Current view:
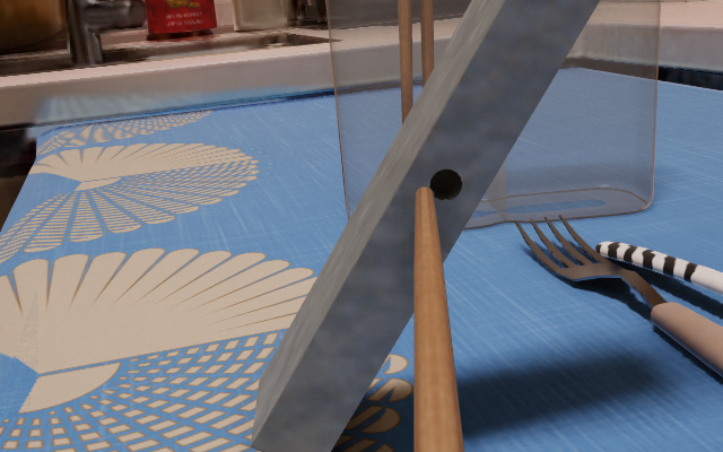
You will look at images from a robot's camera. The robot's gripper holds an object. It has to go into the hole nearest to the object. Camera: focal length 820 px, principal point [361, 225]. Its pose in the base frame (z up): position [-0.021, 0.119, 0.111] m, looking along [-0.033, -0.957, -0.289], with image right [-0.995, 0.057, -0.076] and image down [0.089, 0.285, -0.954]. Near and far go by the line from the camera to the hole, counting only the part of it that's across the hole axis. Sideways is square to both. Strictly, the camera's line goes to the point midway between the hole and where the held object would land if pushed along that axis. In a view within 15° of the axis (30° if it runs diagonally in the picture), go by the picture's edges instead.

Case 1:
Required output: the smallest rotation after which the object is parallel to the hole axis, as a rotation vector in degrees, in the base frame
[7, 0, 7]
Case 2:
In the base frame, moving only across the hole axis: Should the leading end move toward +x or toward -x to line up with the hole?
-x
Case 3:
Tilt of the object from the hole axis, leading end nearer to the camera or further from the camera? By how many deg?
3° nearer
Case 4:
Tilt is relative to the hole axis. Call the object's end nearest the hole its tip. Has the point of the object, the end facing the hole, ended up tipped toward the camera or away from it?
Toward the camera
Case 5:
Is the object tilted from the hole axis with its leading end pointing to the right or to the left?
Right
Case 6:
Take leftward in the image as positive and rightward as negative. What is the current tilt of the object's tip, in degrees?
-9°
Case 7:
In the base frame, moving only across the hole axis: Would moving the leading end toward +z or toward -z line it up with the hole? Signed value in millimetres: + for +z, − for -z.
0.2
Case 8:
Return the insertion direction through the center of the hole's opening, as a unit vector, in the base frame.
[0.00, -1.00, 0.00]
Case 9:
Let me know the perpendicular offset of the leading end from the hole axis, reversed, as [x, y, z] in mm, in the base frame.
[-5.2, 0.0, 0.2]
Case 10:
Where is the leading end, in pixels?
[424, 193]
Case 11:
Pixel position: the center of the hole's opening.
[445, 185]
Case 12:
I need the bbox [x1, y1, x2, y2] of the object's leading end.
[415, 185, 433, 202]
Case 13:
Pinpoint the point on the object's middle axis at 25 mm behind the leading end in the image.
[427, 246]
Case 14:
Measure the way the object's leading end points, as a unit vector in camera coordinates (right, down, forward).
[0.05, -0.40, 0.91]
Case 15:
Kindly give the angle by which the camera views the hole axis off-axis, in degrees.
17
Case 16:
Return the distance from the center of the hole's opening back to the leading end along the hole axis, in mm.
4.6
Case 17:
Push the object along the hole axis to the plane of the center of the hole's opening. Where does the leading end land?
[421, 188]
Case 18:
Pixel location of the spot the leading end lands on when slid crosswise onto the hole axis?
[449, 190]
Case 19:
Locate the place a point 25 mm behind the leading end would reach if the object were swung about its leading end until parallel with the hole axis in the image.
[443, 229]
